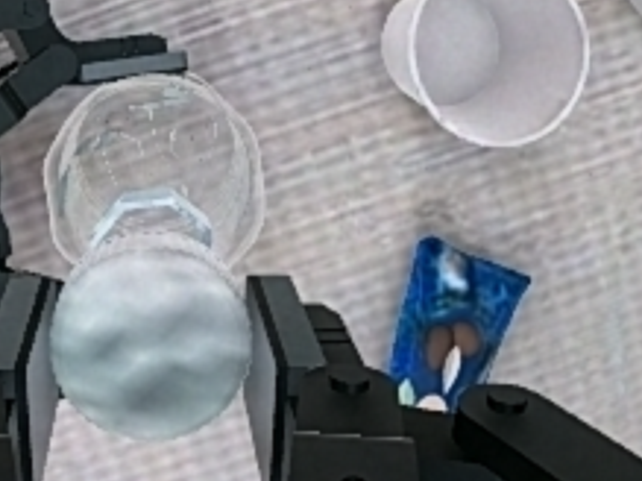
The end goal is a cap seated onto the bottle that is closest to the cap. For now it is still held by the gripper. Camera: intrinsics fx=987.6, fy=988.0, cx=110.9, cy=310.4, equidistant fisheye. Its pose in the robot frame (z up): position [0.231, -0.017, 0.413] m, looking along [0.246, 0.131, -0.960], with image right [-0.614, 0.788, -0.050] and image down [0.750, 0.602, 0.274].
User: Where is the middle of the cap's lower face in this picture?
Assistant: (150, 320)
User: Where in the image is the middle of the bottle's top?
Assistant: (152, 259)
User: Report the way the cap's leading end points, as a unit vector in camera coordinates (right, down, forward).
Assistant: [0.04, -0.25, 0.97]
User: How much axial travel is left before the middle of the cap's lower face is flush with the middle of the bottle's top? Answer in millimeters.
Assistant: Unclear from nearly end-on: roughly 26 to 47 mm. A side view would help.
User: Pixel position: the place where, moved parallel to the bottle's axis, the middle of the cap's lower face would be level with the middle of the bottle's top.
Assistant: (152, 273)
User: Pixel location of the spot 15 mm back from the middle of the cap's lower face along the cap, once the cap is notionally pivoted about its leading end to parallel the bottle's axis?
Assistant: (149, 347)
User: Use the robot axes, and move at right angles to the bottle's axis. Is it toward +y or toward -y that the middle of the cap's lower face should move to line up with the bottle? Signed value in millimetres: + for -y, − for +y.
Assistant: +1.7
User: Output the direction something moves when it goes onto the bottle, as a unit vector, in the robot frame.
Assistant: [0.00, 0.00, -1.00]
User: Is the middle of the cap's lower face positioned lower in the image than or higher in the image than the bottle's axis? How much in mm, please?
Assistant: lower, 2.8 mm
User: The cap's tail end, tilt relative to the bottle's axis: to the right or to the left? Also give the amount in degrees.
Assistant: right, 1 deg
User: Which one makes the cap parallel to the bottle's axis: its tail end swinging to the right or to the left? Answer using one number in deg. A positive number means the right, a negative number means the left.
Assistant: -1
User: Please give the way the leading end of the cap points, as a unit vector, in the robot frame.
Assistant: [0.02, 0.00, -1.00]
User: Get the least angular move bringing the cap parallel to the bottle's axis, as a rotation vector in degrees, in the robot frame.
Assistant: [0, 1, 0]
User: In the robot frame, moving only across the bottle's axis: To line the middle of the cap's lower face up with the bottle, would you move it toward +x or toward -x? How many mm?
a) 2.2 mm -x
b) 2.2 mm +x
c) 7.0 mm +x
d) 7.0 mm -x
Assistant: a
